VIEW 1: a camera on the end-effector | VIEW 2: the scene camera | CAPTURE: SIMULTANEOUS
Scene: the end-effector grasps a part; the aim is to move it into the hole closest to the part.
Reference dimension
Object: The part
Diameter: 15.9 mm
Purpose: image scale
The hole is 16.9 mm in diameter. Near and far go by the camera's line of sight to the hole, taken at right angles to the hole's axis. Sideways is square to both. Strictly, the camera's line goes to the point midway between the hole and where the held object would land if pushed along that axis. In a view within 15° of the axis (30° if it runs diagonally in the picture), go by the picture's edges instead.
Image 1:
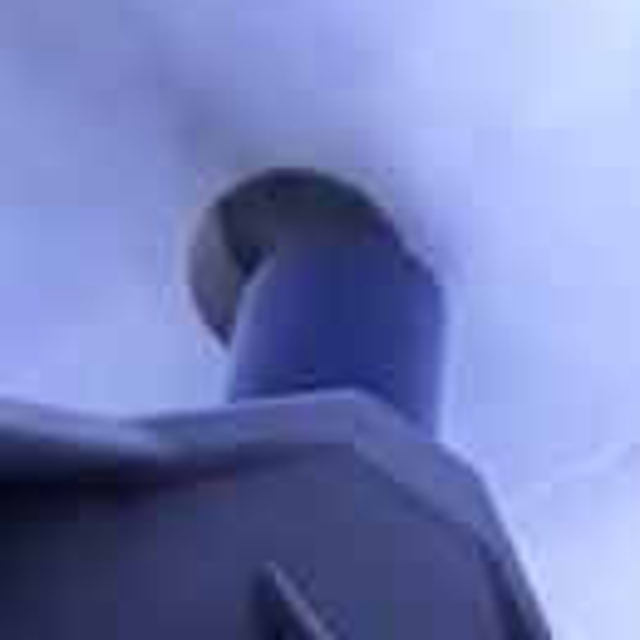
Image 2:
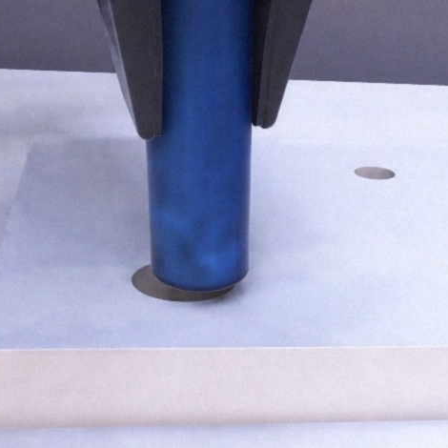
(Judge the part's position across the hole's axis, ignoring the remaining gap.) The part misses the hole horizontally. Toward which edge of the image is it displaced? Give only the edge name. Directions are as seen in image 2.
right
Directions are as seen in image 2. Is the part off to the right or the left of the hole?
It's off to the right.
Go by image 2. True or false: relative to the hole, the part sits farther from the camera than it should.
False
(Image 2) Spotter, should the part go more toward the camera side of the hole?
No
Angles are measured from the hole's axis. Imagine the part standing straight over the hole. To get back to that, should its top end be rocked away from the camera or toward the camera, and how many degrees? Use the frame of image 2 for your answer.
Away from the camera, 8 degrees.
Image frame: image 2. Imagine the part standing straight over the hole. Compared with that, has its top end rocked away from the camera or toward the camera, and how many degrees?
Toward the camera, 8 degrees.
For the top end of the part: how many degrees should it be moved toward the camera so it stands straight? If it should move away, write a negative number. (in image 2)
-8°
